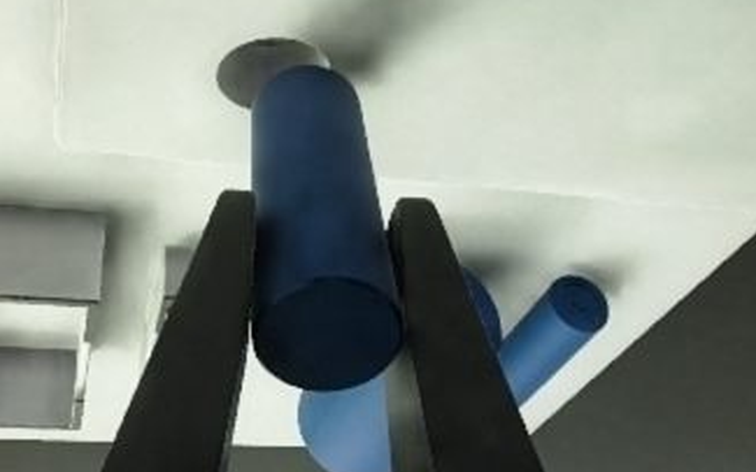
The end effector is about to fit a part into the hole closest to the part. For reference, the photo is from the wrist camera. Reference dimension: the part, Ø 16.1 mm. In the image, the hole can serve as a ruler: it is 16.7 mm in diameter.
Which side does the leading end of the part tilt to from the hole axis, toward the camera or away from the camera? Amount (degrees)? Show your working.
If it were straight, the part would be seen about 52° from end-on
It's seen about 29° from end-on
Its rear end leans 52 - 29 = 23° toward the camera, so its leading end points away from the camera
Answer: away, 23°
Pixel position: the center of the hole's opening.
[273, 77]
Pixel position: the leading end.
[306, 112]
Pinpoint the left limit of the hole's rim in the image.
[217, 80]
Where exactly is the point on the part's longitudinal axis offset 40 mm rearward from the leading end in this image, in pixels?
[322, 284]
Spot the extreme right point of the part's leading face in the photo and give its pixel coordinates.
[360, 109]
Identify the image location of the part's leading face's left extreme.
[251, 115]
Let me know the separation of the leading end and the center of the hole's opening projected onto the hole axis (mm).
5.8 mm
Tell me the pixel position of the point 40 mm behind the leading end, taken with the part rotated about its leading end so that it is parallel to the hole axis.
[324, 366]
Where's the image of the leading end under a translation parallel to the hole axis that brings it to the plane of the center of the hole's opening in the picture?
[303, 82]
